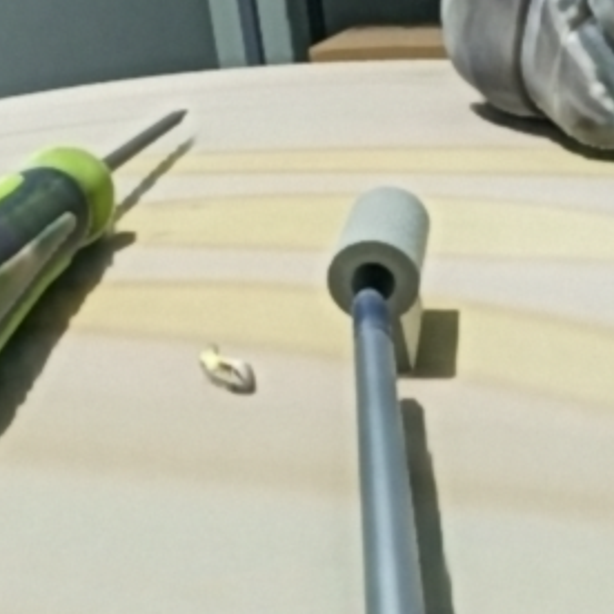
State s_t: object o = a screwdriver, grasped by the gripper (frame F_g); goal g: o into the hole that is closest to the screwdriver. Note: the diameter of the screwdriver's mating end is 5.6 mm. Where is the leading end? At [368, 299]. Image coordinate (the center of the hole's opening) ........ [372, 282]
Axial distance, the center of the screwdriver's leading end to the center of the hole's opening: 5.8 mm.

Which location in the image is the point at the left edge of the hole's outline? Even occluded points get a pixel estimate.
[350, 276]
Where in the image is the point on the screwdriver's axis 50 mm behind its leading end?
[385, 504]
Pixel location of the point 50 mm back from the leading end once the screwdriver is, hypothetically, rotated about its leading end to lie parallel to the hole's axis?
[310, 506]
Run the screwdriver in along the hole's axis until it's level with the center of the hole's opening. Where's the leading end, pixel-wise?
[373, 283]
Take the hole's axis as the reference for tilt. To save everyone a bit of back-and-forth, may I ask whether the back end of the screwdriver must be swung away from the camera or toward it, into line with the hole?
Away
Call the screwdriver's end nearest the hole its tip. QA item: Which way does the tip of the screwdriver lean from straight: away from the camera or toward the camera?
The tip leans 3° away from the camera.
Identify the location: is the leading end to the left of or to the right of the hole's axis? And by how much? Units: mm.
0 mm
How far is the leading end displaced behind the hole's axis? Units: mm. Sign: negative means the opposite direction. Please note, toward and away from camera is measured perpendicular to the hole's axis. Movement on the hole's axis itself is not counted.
0
